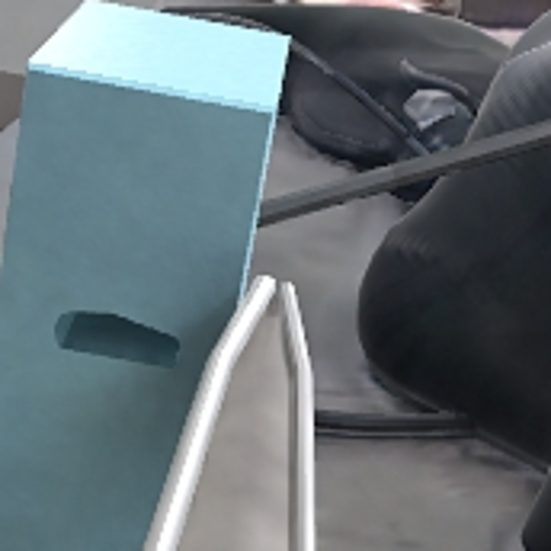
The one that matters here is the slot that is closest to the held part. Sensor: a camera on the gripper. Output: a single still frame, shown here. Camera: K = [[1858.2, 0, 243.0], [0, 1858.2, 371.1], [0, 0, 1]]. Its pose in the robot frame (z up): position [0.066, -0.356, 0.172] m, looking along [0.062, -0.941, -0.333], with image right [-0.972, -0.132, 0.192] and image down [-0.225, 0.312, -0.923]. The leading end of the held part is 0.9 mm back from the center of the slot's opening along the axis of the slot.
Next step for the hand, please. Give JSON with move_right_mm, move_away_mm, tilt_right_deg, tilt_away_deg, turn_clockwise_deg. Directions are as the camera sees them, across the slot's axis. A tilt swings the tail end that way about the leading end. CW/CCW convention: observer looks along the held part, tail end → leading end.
{"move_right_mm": -8.9, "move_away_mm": 6.4, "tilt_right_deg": -1, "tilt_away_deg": -9, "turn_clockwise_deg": 0}
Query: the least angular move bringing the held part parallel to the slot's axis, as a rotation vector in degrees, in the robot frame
[9, 1, 0]
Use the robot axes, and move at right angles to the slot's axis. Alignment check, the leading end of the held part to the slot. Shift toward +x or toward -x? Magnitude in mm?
9.3 mm +x
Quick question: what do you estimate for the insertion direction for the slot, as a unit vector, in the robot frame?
[0.08, -1.00, 0.00]
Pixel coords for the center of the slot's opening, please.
[117, 336]
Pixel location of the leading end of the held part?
[273, 286]
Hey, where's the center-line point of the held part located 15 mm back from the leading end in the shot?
[255, 398]
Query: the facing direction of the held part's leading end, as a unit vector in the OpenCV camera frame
[0.08, -0.47, 0.88]
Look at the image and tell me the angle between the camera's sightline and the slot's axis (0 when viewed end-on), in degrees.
19.5
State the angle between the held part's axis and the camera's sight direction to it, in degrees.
25.5
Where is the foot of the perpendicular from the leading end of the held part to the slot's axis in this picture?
[116, 340]
